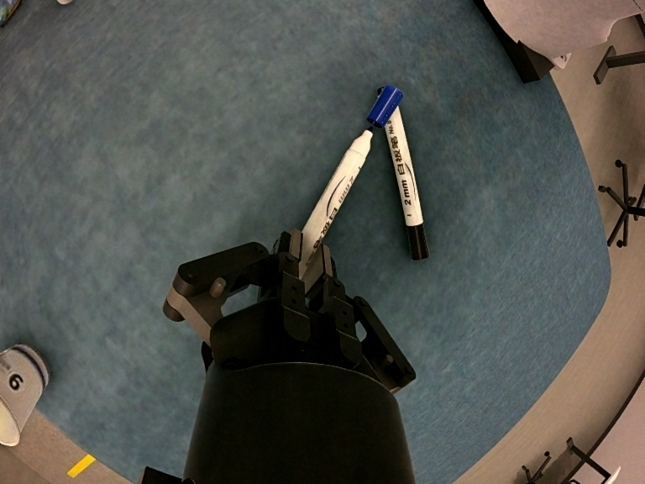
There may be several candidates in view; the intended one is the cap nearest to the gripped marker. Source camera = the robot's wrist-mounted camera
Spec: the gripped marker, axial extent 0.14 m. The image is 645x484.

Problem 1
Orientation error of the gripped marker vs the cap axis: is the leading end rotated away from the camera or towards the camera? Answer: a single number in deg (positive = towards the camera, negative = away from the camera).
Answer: -12
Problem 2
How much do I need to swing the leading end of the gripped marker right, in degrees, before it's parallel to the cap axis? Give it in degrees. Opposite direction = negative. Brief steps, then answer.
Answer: Leading end at [372, 126]
50 mm back along its center line: [340, 182]
If it were straight, that would be at [337, 183]
The difference has a component of 2.4 px right
At about 1.4 px/mm, that's 2.4 / 1.4 = 1.7 mm
Its tail end leans asin(1.7 / 50) = 2° that way, so its leading end points left
Answer: 2
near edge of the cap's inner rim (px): [375, 121]
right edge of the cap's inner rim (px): [382, 127]
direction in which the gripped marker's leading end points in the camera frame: [0.48, -0.88, 0.06]
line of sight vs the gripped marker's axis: 64°
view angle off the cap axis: 75°
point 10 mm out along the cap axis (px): [368, 134]
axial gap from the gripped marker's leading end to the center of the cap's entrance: 3.0 mm
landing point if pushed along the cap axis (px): [374, 123]
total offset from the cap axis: 1.8 mm
